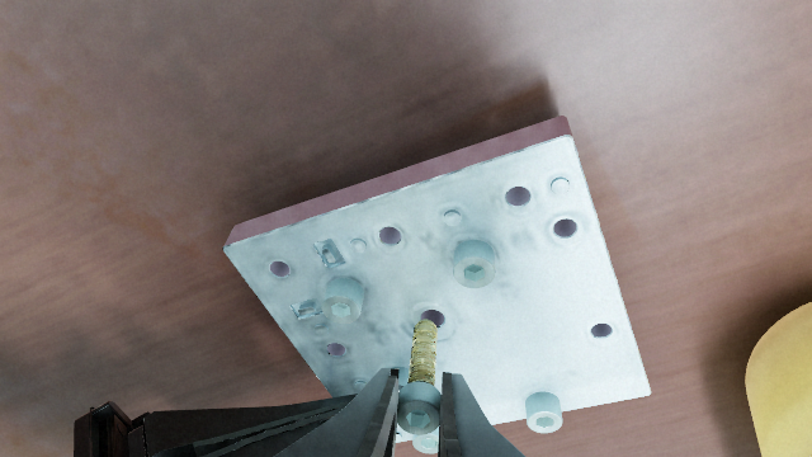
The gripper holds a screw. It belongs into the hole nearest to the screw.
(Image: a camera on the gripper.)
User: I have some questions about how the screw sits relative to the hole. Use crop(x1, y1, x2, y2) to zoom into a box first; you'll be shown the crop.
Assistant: crop(360, 290, 490, 420)
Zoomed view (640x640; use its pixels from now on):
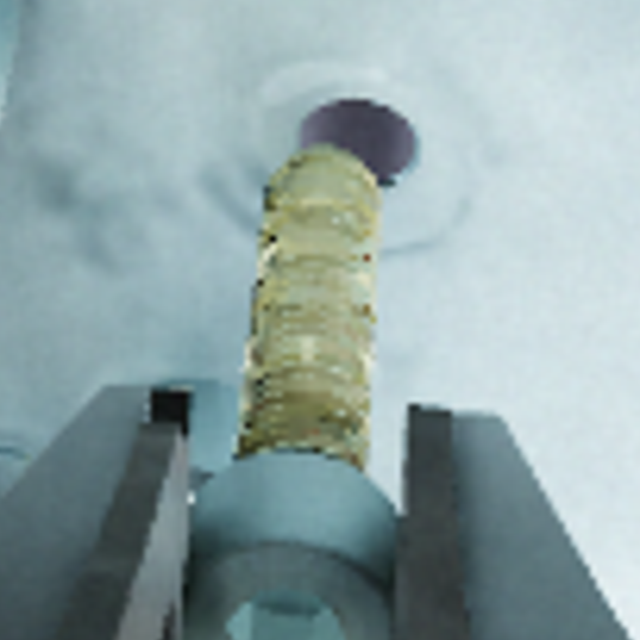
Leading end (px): (321, 184)
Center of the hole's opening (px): (356, 145)
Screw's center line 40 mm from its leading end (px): (287, 590)
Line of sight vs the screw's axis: 34 degrees
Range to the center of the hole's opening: 20.5 cm
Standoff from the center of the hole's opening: 2.4 mm
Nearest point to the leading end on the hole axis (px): (354, 170)
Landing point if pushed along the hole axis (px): (323, 159)
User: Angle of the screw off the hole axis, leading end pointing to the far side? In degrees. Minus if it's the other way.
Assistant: +11
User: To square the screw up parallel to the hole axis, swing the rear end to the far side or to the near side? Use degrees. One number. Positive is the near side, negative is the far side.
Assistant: -11
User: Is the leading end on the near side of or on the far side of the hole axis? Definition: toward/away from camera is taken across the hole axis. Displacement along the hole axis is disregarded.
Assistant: Far side
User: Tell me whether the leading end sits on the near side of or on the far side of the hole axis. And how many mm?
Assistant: Far side, 1.6 mm
